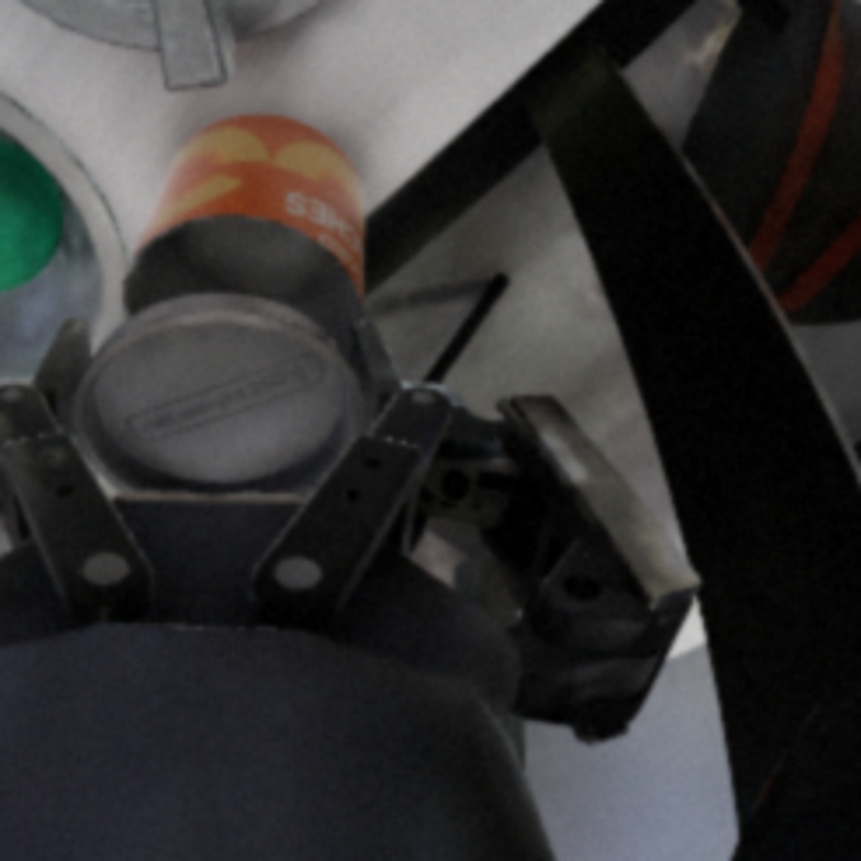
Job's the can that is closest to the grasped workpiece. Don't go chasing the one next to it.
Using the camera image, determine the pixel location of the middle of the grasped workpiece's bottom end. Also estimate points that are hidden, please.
[219, 398]
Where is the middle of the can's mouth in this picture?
[241, 315]
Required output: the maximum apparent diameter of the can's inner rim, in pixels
232
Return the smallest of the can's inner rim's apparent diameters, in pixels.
176
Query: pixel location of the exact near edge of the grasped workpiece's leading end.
[239, 293]
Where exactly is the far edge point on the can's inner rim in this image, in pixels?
[224, 393]
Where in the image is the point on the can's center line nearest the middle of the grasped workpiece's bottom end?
[221, 409]
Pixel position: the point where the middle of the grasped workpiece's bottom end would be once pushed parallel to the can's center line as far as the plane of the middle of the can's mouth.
[239, 304]
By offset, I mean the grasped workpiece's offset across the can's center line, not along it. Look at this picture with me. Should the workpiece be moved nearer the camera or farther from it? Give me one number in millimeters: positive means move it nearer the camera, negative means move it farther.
-3.5 mm
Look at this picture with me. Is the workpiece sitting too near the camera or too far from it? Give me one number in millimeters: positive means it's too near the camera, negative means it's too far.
+3.5 mm
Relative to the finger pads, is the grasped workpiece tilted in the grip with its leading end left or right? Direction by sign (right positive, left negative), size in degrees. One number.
-0.9
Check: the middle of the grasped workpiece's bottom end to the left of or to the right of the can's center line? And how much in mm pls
1.0 mm left
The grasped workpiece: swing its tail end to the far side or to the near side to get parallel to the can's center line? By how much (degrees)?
4.9° to the far side
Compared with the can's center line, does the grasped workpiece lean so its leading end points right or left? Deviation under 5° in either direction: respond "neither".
left
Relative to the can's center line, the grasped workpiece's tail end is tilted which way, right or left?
right
